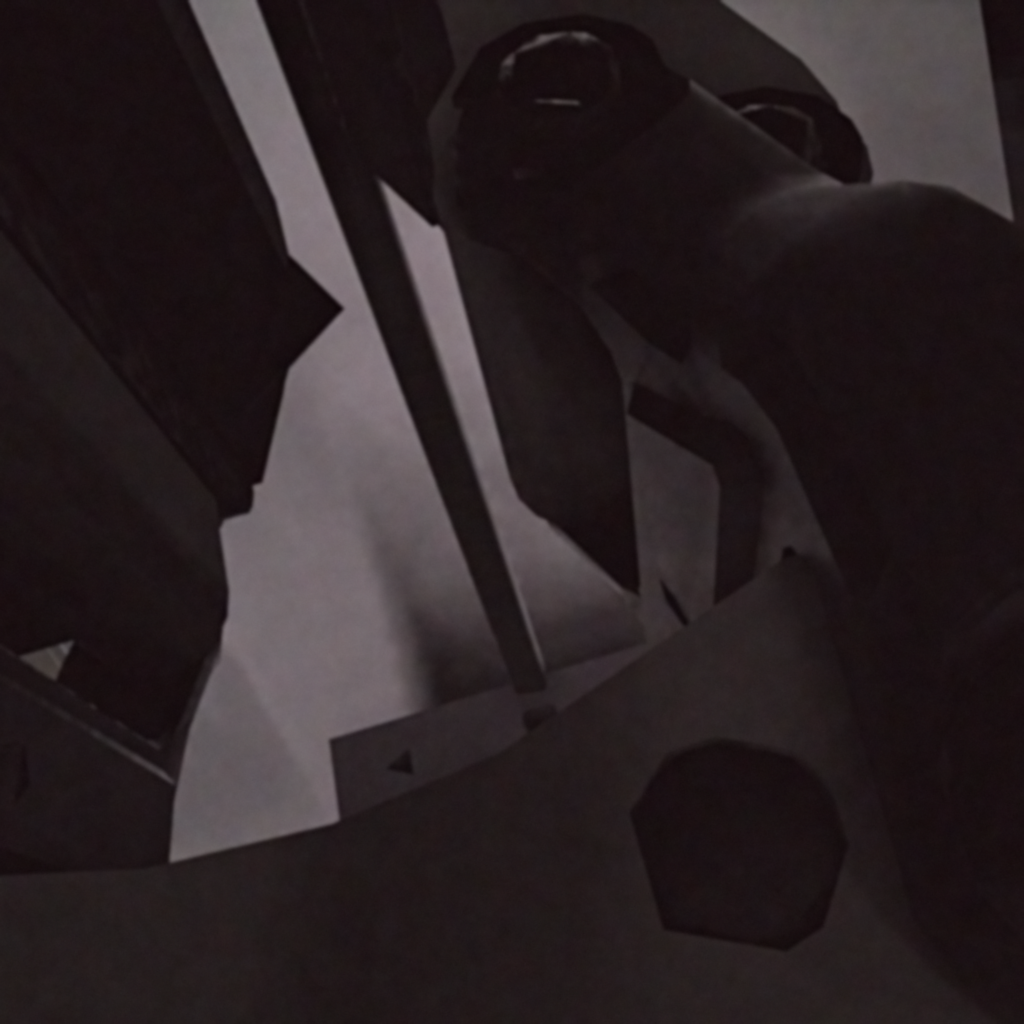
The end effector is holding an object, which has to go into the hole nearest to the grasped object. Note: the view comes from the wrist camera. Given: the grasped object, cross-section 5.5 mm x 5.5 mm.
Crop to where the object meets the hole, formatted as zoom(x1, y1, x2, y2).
zoom(430, 560, 660, 790)
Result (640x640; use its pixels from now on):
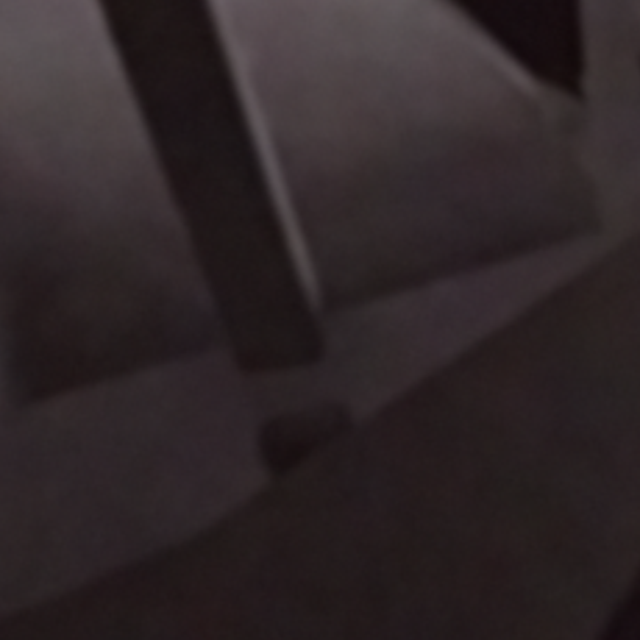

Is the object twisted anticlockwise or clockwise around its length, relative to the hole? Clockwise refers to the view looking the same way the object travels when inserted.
Clockwise

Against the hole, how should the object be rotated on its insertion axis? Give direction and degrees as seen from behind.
Anticlockwise 8°

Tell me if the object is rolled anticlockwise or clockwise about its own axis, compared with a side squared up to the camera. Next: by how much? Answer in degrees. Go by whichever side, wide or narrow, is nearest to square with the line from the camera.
Clockwise, 11 degrees

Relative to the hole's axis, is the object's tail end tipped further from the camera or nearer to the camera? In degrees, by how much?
Nearer, 1 degree

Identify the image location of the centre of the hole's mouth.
(310, 450)

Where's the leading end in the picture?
(280, 341)

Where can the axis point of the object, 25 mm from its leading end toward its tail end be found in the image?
(196, 104)

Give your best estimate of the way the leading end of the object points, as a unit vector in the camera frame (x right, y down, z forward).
[0.19, 0.61, 0.77]

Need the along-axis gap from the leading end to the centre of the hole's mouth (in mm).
13 mm

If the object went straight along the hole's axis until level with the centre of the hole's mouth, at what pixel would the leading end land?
(317, 449)

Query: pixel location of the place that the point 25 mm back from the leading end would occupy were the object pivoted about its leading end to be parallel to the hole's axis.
(196, 100)
